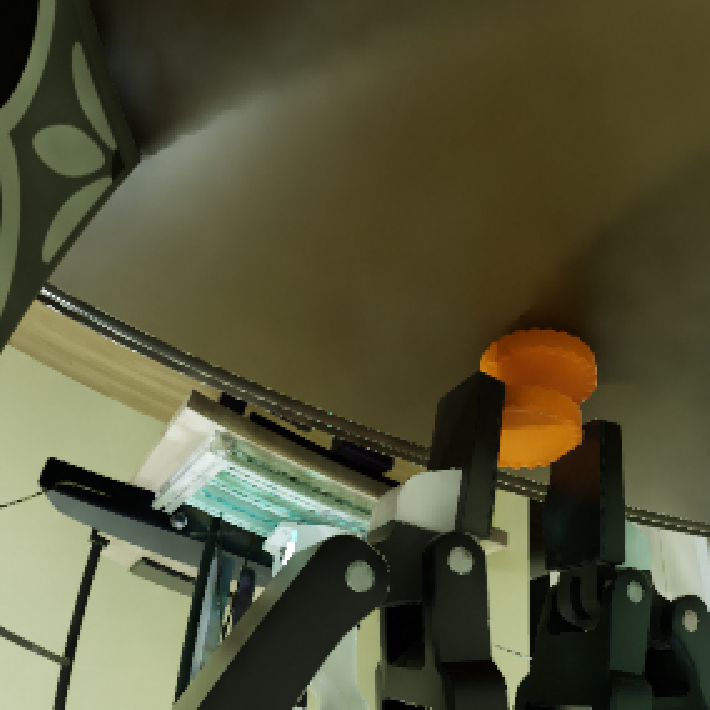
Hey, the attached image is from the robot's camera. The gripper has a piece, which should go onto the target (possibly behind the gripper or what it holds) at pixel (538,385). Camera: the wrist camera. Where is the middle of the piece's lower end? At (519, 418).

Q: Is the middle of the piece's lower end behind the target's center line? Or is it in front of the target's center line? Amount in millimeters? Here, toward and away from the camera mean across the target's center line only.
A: in front, 1.9 mm

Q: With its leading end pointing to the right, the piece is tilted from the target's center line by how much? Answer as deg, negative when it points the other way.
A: 0
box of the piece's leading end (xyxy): [456, 383, 581, 447]
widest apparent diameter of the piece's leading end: 125 px
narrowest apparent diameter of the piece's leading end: 65 px
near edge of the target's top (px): (539, 347)
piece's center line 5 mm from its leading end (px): (519, 435)
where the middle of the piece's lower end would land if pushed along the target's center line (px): (518, 381)
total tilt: 1°
